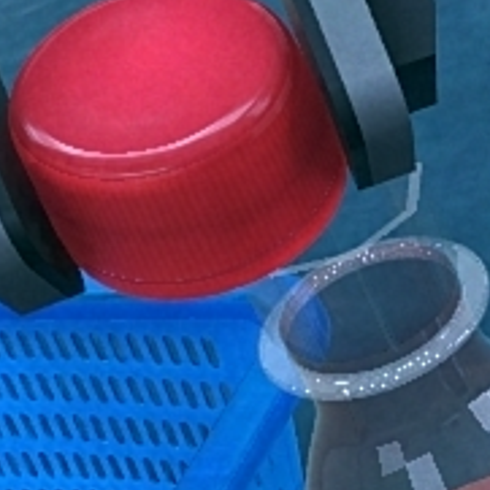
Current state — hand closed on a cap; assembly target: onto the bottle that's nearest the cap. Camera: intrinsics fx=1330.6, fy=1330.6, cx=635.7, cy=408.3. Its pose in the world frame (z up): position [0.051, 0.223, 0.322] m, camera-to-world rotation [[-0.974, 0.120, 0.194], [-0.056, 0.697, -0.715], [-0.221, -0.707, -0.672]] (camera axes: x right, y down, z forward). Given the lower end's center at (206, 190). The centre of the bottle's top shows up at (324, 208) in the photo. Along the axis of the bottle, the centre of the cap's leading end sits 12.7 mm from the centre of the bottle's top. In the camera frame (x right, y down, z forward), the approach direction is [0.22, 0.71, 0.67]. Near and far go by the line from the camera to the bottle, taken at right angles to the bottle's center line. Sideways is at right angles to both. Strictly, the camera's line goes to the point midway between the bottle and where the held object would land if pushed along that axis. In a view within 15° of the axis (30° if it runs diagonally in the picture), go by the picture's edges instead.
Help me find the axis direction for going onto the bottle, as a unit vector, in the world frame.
[0.00, 0.00, -1.00]

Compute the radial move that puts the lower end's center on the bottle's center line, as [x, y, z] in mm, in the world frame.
[-6.0, -12.4, 0.0]

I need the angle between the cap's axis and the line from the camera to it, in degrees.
47.3 degrees

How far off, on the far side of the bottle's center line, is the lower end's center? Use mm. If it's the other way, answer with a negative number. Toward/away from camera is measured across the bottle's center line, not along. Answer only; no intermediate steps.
-8

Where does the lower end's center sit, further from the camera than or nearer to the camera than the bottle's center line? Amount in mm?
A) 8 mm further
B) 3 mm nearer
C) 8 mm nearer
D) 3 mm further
C

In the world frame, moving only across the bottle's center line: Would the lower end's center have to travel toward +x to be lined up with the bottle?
No

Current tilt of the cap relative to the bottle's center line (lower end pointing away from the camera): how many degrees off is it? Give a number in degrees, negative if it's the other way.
15.5

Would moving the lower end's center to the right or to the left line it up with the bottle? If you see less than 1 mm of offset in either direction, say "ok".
Right

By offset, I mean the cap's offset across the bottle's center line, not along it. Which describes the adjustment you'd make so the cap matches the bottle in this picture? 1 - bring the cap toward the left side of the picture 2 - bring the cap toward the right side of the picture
2

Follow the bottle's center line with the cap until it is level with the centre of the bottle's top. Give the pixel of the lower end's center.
(253, 278)

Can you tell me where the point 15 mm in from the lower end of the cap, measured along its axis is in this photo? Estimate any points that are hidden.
(156, 89)

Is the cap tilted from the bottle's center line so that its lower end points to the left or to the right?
Left

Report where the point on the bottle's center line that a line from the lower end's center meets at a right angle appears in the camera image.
(283, 121)

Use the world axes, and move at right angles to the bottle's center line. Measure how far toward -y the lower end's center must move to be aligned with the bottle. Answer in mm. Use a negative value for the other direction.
12

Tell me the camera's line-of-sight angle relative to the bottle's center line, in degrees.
60.3 degrees

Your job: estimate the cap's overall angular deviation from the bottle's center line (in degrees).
15.7 degrees
